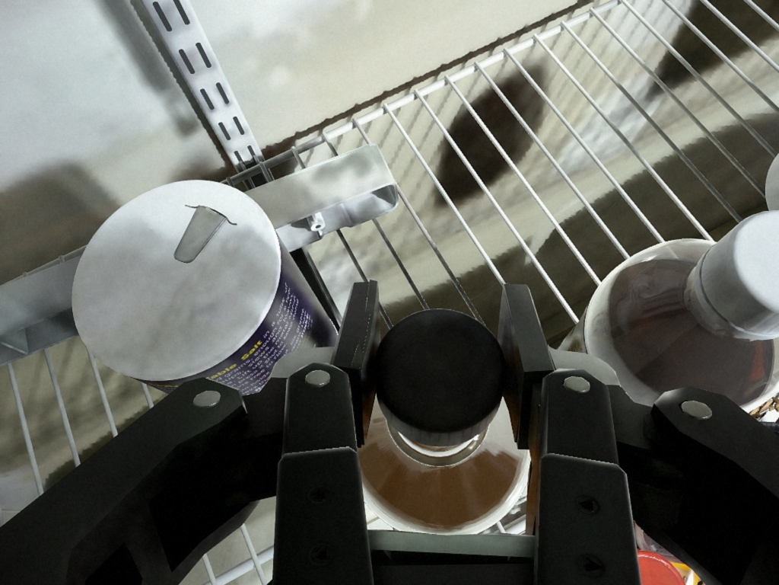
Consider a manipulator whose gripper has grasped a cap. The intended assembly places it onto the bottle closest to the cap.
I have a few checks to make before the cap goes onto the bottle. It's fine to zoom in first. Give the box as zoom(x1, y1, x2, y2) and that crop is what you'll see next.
zoom(350, 300, 590, 540)
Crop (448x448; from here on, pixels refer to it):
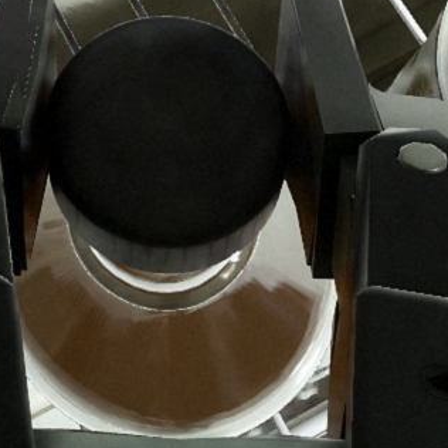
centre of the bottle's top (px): (163, 193)
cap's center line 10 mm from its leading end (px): (167, 126)
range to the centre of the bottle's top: 15.1 cm
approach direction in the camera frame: [0.08, 0.37, 0.93]
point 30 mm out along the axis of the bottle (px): (163, 143)
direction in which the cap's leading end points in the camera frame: [0.05, 0.50, 0.87]
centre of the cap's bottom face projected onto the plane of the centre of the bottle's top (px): (164, 178)

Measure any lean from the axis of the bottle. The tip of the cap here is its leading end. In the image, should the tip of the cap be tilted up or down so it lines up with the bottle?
up

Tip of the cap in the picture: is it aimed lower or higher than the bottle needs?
lower

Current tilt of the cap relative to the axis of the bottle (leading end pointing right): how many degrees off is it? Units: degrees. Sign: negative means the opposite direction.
-2

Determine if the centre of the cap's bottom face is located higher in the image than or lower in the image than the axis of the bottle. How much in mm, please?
2.1 mm higher

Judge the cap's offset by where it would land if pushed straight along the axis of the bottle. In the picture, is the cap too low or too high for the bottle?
It's too high in the picture.
